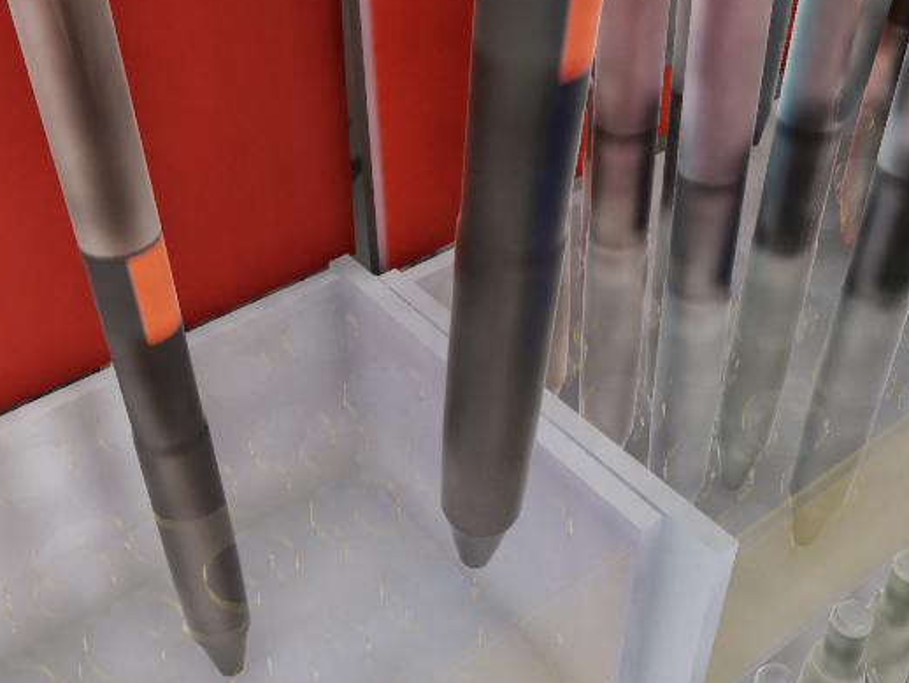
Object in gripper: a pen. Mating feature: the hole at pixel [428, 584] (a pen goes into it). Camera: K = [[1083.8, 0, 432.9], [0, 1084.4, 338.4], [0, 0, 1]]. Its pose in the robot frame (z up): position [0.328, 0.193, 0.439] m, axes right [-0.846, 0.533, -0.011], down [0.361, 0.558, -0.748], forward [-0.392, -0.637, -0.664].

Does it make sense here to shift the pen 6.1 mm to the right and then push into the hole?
Not yet. That move goes the wrong way. Swing the pen's back end 2.7 degrees to the left and 4.6 degrees away from the viewer, pivoting on its bottom. Move the pen 6.1 mm to the left. Then push it straight in.
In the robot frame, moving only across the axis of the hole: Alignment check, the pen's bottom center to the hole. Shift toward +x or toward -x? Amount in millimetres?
+x, 5.8 mm
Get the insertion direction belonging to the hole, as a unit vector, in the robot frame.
[0.00, 0.00, -1.00]
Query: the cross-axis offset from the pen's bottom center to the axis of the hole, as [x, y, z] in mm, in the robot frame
[5.8, -2.2, 0.0]
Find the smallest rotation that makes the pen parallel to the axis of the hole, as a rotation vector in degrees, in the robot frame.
[5, 0, 0]
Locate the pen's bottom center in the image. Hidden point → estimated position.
(474, 560)
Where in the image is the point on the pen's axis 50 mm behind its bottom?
(505, 286)
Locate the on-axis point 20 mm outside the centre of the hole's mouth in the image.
(426, 485)
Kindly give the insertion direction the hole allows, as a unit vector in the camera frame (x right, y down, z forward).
[0.01, 0.75, 0.66]
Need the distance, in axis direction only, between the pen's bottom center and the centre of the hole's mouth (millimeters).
3.4 mm
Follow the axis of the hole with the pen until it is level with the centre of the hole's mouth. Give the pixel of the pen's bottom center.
(474, 576)
